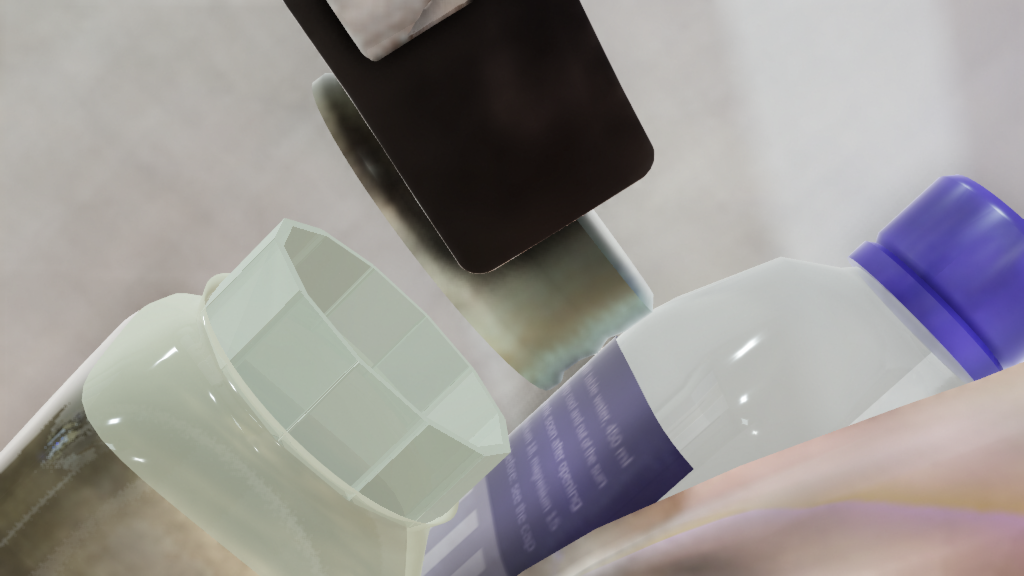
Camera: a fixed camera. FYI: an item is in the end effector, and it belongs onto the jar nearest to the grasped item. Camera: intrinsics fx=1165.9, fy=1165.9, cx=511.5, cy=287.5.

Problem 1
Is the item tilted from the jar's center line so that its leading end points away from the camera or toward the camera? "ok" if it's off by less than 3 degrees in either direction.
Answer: ok
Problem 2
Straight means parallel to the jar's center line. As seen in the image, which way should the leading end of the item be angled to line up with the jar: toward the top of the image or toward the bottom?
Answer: bottom
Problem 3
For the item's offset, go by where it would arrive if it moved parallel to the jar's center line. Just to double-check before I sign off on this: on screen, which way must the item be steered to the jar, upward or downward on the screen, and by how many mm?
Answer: Downward, 5 mm
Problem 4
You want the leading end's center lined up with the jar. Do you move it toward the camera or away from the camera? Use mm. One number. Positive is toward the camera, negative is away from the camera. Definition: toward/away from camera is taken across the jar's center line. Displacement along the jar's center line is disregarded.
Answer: -2
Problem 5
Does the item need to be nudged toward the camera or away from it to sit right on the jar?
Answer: Away from it
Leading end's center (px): (435, 236)
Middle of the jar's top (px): (397, 334)
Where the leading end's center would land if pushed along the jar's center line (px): (365, 306)
